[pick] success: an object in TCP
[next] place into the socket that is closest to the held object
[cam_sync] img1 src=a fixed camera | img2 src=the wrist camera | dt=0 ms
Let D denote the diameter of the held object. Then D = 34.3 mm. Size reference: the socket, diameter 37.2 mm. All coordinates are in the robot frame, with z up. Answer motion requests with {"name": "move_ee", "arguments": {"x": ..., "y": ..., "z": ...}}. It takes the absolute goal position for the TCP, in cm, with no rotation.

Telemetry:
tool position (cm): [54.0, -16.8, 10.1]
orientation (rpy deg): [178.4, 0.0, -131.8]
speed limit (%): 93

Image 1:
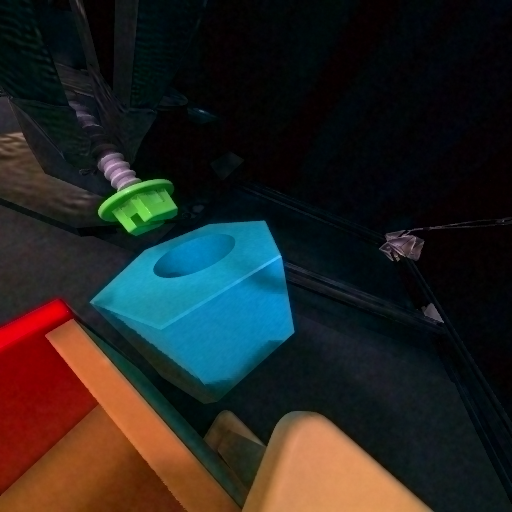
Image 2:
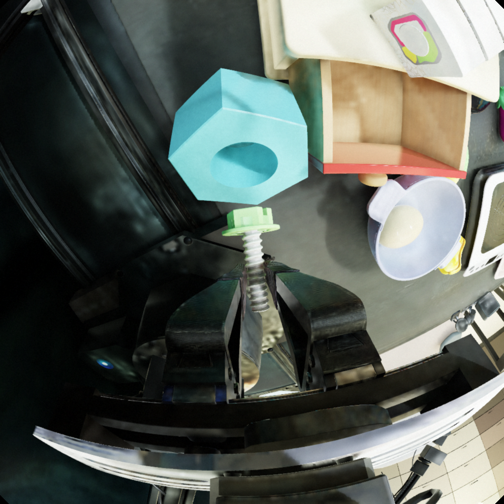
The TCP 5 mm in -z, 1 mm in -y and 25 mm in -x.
{"name": "move_ee", "arguments": {"x": 51.5, "y": -16.9, "z": 9.6}}
